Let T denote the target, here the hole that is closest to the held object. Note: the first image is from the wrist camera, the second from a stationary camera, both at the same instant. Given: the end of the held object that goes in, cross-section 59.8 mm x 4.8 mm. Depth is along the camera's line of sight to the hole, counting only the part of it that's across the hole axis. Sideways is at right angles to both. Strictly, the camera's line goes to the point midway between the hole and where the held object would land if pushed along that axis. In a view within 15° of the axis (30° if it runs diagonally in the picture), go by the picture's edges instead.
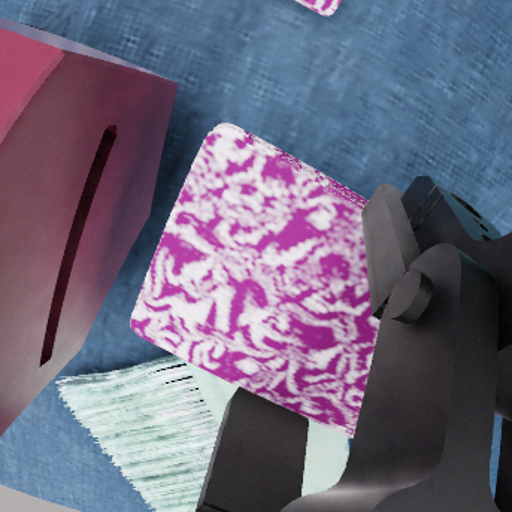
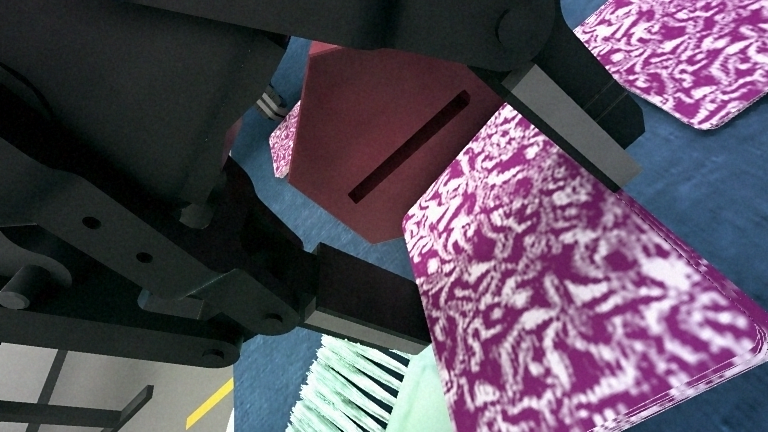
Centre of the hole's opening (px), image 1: (67, 261)
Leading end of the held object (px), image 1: (160, 237)
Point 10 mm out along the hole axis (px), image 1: (105, 282)
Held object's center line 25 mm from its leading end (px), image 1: (260, 290)
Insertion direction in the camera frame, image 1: [-0.88, -0.46, -0.14]
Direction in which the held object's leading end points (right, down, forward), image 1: [-0.87, -0.46, -0.19]
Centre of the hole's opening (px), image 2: (405, 150)
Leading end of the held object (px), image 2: (453, 167)
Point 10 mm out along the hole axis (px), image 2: (410, 162)
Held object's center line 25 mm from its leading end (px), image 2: (476, 209)
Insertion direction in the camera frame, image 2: [-0.11, -0.57, 0.82]
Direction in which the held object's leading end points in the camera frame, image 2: [-0.12, -0.60, 0.79]
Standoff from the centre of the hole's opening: 15 mm
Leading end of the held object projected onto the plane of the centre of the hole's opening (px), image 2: (443, 149)
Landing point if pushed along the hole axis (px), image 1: (104, 207)
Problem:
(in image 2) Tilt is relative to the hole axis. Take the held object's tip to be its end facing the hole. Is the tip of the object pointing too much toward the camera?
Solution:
Yes
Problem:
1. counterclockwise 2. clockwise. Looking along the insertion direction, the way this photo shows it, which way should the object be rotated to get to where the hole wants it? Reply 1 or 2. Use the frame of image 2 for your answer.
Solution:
2
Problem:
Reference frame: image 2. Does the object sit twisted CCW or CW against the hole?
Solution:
It sits twisted 12° CCW.
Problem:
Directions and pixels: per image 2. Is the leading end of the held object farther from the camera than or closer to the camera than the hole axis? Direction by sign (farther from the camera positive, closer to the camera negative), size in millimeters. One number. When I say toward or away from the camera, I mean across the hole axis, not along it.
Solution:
+7
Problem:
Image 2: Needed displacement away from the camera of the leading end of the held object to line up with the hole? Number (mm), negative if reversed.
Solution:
-7
